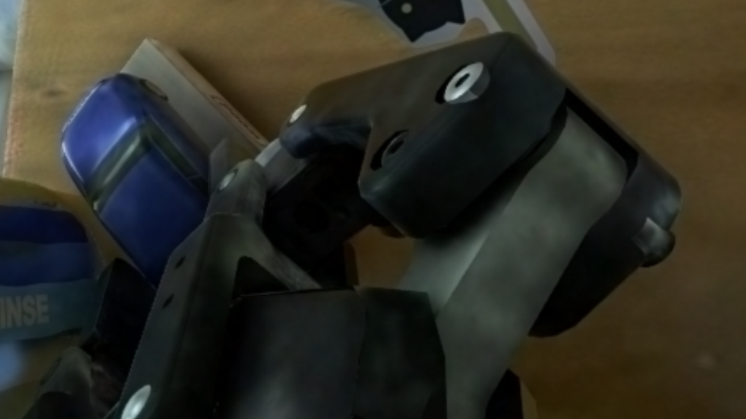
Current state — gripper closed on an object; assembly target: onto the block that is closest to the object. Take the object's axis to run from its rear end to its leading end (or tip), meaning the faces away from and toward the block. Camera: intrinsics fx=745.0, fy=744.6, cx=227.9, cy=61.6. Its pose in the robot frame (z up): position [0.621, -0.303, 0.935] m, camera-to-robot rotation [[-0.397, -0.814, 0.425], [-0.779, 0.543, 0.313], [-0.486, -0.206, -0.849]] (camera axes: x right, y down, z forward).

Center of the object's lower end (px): (174, 187)
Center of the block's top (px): (199, 152)
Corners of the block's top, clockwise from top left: (146, 35), (326, 216), (263, 291), (96, 100)
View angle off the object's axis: 33°
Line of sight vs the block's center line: 32°
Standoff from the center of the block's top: 7.1 mm
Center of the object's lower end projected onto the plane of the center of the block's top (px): (189, 189)
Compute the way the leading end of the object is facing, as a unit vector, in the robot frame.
[0.02, 0.00, -1.00]
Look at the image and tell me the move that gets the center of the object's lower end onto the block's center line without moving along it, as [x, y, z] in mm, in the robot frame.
[7.2, -7.3, 0.0]
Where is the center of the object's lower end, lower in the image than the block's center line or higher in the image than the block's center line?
Lower
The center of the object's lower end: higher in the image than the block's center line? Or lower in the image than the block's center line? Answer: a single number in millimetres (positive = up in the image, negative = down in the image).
-10.1
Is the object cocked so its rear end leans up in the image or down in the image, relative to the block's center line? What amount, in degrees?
1° down
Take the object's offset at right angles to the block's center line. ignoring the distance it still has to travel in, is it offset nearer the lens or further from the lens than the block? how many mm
further from the lens, 1.5 mm
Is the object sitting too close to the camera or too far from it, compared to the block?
Too far
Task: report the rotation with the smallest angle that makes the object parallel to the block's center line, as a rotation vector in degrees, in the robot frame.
[0, 1, 0]
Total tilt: 1°
